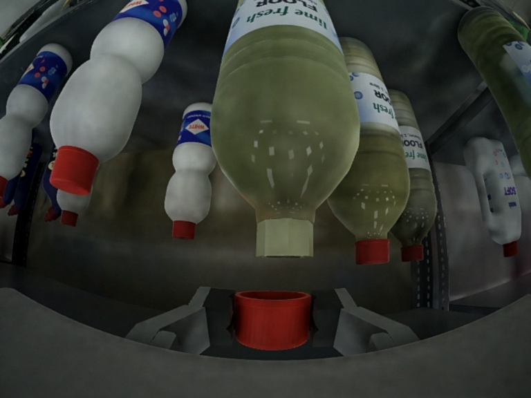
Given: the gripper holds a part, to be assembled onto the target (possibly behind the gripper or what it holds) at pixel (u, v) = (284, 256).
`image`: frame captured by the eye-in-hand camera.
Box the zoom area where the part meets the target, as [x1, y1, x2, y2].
[170, 228, 340, 398]
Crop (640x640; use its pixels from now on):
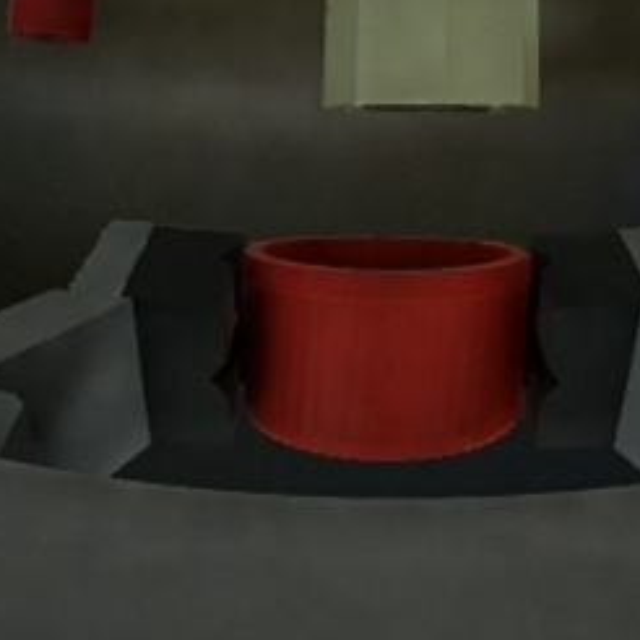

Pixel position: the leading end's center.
[386, 251]

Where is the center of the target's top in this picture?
[431, 109]

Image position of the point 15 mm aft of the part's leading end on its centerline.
[383, 385]

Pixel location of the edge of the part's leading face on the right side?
[532, 250]

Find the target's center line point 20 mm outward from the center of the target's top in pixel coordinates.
[427, 276]

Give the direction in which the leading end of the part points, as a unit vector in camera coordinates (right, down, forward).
[0.02, -0.96, 0.29]

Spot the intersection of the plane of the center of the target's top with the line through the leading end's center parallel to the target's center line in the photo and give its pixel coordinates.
[389, 103]

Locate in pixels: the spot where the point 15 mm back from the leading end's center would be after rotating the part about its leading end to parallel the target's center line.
[382, 385]

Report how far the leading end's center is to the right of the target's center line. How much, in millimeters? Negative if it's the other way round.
-4.6

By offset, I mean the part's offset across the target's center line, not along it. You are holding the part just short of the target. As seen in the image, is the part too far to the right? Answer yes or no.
No

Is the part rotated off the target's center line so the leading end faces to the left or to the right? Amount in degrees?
0°

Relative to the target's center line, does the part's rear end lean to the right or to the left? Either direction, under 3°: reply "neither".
neither

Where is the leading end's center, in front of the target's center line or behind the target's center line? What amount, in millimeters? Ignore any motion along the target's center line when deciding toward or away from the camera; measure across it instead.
Can't tell exactly from this view: probably between 25.0 mm in front and 2.0 mm in front. A closer look or another angle would help.

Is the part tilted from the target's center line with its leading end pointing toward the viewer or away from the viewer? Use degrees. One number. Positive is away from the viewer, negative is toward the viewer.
-1
